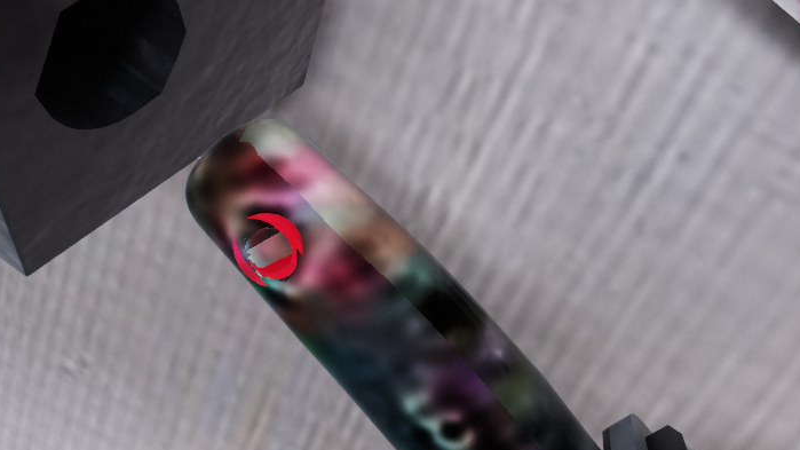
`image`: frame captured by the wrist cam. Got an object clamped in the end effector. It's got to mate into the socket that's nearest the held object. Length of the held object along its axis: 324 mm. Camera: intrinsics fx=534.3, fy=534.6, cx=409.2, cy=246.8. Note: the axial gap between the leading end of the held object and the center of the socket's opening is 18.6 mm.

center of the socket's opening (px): (119, 59)
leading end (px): (218, 151)
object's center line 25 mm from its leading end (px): (314, 242)
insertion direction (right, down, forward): [-0.81, -0.58, 0.04]
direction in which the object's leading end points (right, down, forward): [-0.72, -0.69, -0.08]
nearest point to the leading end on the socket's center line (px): (206, 121)
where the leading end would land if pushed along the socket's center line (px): (141, 95)
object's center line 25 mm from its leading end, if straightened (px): (325, 227)
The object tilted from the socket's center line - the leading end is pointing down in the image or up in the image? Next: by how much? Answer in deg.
8 deg up
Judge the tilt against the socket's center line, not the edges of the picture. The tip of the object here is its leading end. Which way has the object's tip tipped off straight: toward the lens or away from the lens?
Toward the lens, by 7°.
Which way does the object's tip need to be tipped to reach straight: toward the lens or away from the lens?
Away from the lens, by 7°.
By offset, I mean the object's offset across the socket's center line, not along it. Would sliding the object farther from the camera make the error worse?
Yes
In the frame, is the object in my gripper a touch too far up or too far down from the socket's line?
down
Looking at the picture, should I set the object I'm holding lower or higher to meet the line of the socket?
higher
